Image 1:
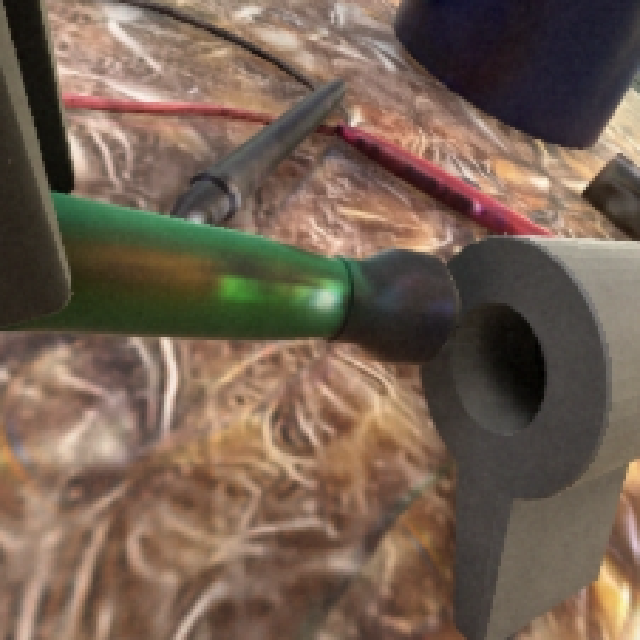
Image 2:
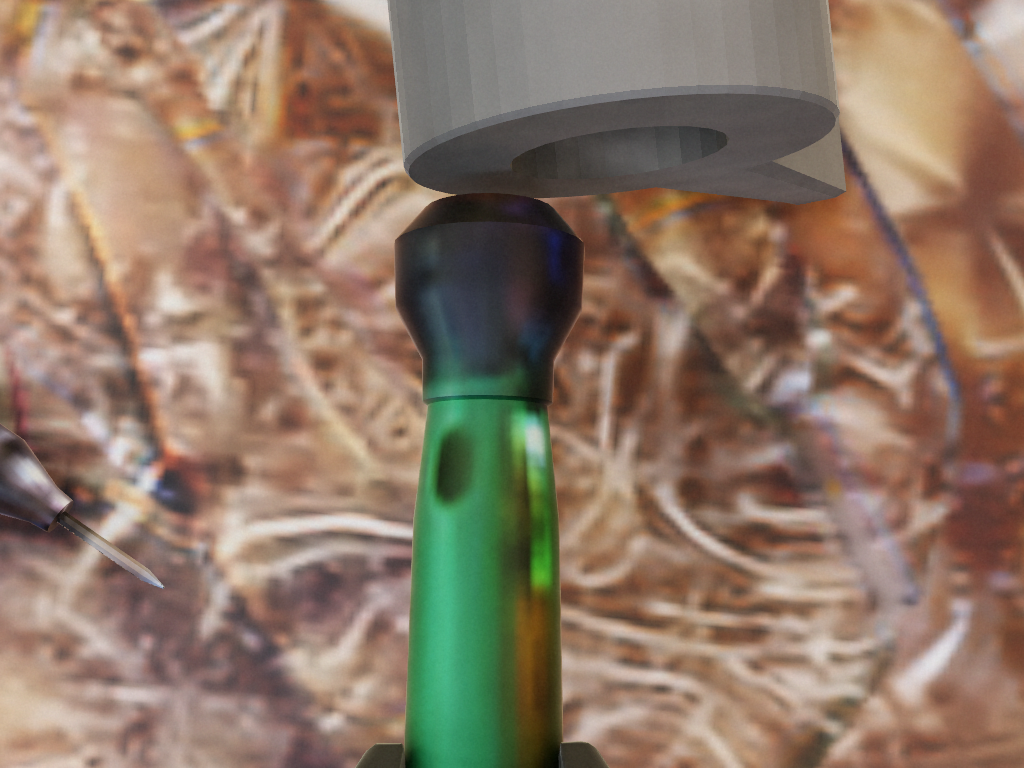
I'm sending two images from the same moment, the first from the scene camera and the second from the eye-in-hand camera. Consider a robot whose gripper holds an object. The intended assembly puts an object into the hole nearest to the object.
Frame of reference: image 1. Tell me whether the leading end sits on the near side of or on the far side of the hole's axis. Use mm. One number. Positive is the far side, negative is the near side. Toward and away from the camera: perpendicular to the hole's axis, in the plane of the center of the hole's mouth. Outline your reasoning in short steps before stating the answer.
Image 1: leading end at (435, 311), hole at (493, 368)
Image 2: leading end at (489, 212), hole at (618, 154)
Let g be the gap along the axis, d the offset away from image 1's camera, and s the offset downward in image 1
s ≈ -10.8 mm
In image 1 it looks 8.2 mm out along the axis: 0.73 g + 0.68 d + 0.06 s = 8.2
In image 2 it looks 4.1 mm out along the axis: 0.98 g + 0.15 d + 0.14 s = 4.1
Solving: g = 4.5 mm, d = 8.2 mm
Final answer: 8.2

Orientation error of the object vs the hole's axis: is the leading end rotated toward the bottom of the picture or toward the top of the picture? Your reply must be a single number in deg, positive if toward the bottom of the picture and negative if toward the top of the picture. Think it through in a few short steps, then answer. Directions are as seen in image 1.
Leading end at (435, 311)
30 mm back along its center line: (263, 290)
If it were straight, that would be at (262, 323)
The difference has a component of 32.8 px toward the top of the picture
At about 7.26 px/mm, that's 32.8 / 7.26 = 4.5 mm
Its rear end leans asin(4.5 / 30) = 9° that way, so its leading end points toward the bottom of the picture
Final answer: 9

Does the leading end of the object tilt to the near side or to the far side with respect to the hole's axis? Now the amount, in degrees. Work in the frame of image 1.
Far side, 2 deg

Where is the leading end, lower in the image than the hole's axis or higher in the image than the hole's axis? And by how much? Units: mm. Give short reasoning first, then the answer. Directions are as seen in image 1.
Leading end at (435, 311), hole at (493, 368)
Gap along the axis ≈ 4.4 mm
Pushed straight in, it lands at (454, 309)
Its miss has a component of 62.4 px toward the top of the picture
Scale that way ≈ 5.79 px/mm
Offset = 62.4 / 5.79 = 10.8 mm
Final answer: Higher, 10.8 mm
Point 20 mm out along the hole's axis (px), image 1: (391, 385)
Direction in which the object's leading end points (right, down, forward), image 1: [0.78, 0.07, 0.62]
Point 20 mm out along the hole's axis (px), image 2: (638, 350)
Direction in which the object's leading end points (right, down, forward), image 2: [0.01, -0.99, 0.13]
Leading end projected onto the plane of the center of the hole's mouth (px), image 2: (485, 168)
